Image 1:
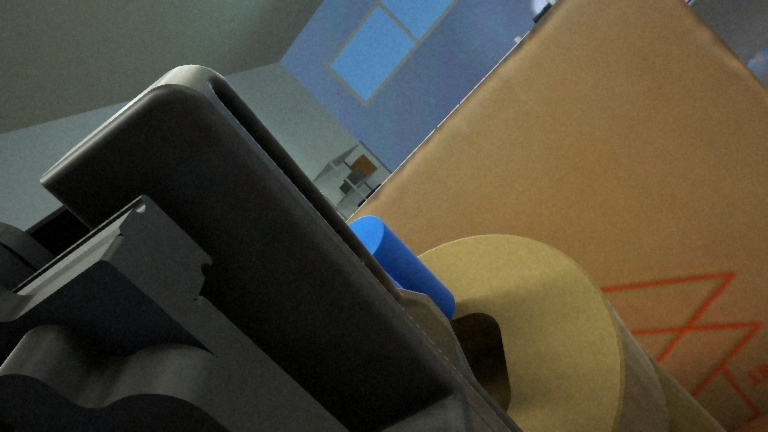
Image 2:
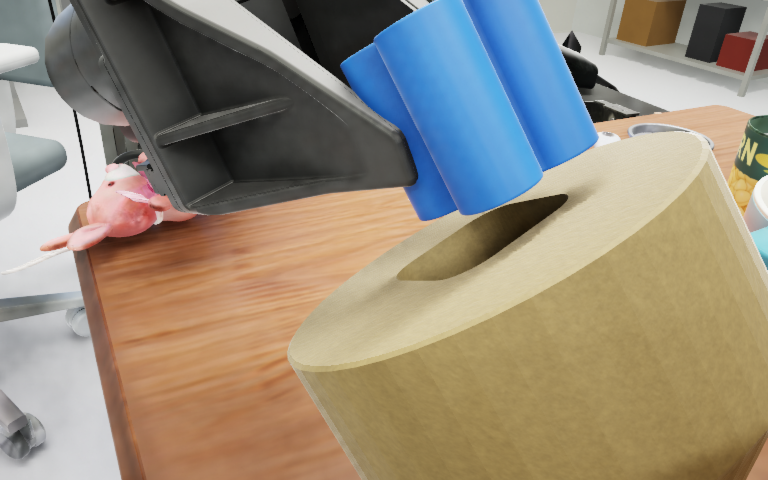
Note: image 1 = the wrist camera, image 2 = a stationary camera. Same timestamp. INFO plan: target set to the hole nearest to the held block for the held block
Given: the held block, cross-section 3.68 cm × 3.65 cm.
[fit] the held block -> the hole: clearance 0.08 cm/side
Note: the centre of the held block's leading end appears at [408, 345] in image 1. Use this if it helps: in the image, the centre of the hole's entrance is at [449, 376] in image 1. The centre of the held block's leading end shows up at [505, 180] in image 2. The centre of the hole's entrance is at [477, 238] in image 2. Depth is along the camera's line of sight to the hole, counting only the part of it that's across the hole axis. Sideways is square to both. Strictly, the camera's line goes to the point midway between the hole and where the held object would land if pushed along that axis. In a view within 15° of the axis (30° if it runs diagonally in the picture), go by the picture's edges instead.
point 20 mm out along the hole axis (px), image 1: [414, 349]
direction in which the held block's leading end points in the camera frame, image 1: [0.57, 0.58, 0.58]
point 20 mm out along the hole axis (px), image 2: [437, 164]
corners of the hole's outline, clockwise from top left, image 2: [383, 280], [491, 207], [586, 188], [458, 280]
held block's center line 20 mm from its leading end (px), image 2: [466, 100]
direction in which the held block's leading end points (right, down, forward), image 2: [0.46, 0.87, 0.19]
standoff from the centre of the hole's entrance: 9.8 mm
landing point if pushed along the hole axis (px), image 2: [524, 217]
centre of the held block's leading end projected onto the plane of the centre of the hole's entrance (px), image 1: [424, 358]
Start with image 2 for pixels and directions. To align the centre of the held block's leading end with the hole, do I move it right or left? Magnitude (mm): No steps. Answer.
11.8 mm left
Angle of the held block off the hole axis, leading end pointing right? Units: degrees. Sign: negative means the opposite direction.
-2
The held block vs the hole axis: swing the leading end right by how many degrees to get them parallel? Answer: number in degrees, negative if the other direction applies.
2
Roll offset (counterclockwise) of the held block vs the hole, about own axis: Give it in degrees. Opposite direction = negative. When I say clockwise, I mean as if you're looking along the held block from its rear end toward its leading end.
2
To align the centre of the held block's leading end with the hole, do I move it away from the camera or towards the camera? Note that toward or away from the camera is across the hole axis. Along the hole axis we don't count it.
away
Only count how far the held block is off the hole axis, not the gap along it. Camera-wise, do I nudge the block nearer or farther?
farther
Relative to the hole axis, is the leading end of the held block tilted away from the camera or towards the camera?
away
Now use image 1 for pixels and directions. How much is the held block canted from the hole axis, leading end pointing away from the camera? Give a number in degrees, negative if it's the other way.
-2
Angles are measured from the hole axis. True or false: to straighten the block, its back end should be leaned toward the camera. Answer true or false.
true
